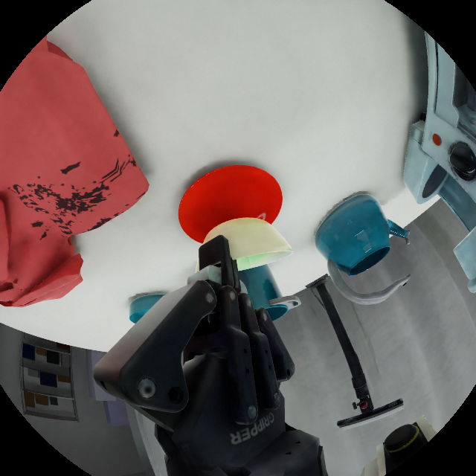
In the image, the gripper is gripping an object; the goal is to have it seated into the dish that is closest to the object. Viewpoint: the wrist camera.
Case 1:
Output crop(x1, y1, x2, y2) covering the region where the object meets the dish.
crop(140, 120, 330, 310)
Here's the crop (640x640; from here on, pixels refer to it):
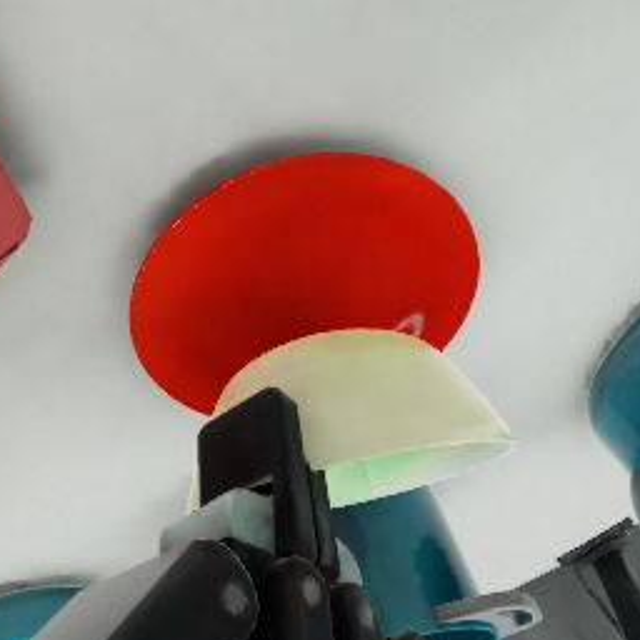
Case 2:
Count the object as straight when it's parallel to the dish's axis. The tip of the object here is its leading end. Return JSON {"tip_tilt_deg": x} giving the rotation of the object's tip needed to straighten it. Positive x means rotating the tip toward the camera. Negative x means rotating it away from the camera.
{"tip_tilt_deg": -22}
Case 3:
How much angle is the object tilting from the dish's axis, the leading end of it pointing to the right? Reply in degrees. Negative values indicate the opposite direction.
6
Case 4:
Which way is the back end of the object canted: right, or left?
It's canted left.
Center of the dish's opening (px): (307, 312)
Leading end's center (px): (322, 352)
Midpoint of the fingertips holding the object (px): (256, 419)
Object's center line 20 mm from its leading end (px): (339, 426)
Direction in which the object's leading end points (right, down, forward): [-0.21, -0.94, 0.26]
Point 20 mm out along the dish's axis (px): (326, 365)
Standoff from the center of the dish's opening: 15.8 mm
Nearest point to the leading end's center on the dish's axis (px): (321, 353)
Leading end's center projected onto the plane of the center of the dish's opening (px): (308, 311)
